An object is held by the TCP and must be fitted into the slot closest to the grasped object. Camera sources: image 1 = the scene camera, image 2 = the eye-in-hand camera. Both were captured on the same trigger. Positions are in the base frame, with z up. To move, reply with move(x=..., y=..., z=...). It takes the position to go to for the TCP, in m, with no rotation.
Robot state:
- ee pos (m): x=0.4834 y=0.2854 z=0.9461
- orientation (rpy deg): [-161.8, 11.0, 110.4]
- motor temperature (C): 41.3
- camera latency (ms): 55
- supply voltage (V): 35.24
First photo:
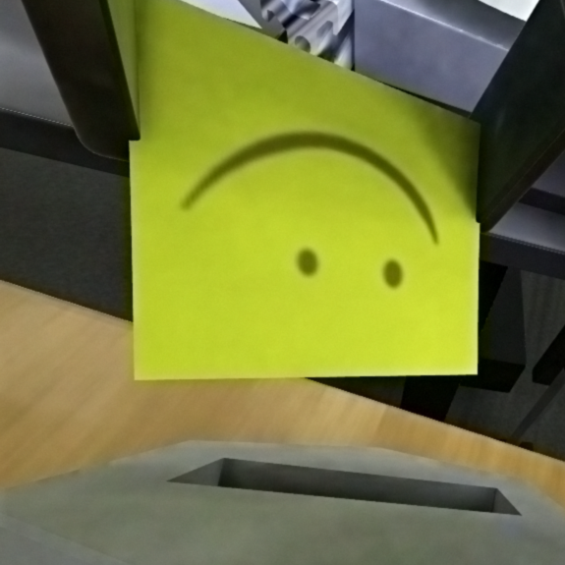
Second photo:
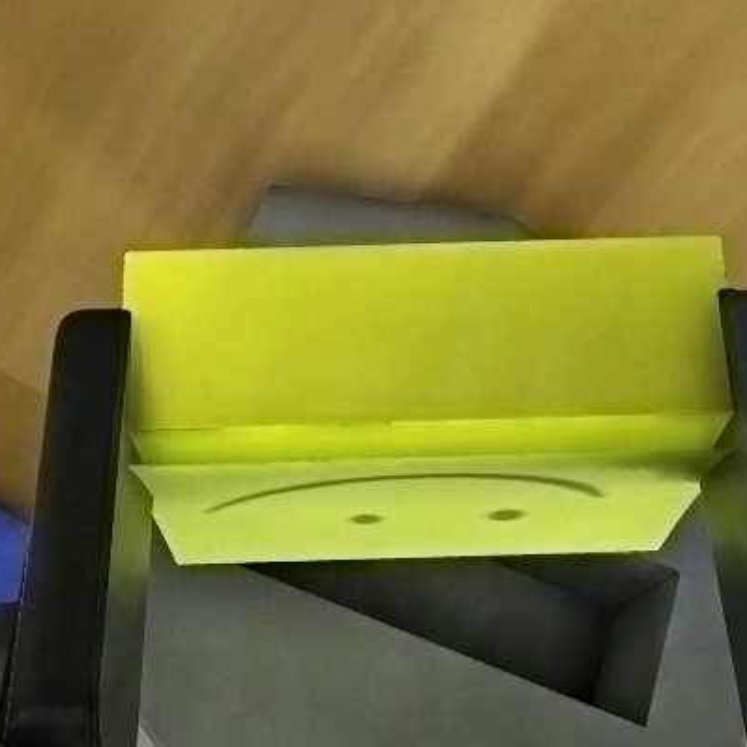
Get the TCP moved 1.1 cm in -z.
move(x=0.4834, y=0.2854, z=0.9351)
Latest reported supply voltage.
35.24 V
